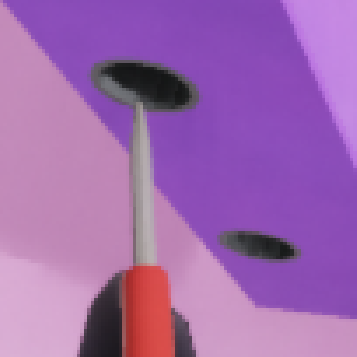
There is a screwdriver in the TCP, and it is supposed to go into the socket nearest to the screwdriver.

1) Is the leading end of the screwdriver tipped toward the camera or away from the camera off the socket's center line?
Away
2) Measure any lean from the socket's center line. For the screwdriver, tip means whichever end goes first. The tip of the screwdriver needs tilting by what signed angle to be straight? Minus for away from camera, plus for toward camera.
+16.2°
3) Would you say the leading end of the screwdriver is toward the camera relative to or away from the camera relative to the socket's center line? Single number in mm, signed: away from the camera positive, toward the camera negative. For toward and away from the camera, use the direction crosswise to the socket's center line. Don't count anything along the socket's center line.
3.2
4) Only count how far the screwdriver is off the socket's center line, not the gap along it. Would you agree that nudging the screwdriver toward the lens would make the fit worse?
No
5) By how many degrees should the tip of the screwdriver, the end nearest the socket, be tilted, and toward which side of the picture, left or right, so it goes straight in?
12.6° to the right
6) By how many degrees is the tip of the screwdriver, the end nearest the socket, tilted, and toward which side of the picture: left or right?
12.6° to the left
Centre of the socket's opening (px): (144, 86)
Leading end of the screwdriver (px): (138, 104)
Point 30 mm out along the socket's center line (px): (77, 352)
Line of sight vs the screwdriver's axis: 50.2°
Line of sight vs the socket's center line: 64.3°
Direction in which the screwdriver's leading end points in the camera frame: [0.02, -0.82, 0.57]
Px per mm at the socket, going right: 9.2
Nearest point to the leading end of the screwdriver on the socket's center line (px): (142, 92)
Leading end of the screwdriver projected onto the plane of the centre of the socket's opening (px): (140, 98)
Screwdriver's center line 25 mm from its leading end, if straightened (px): (84, 318)
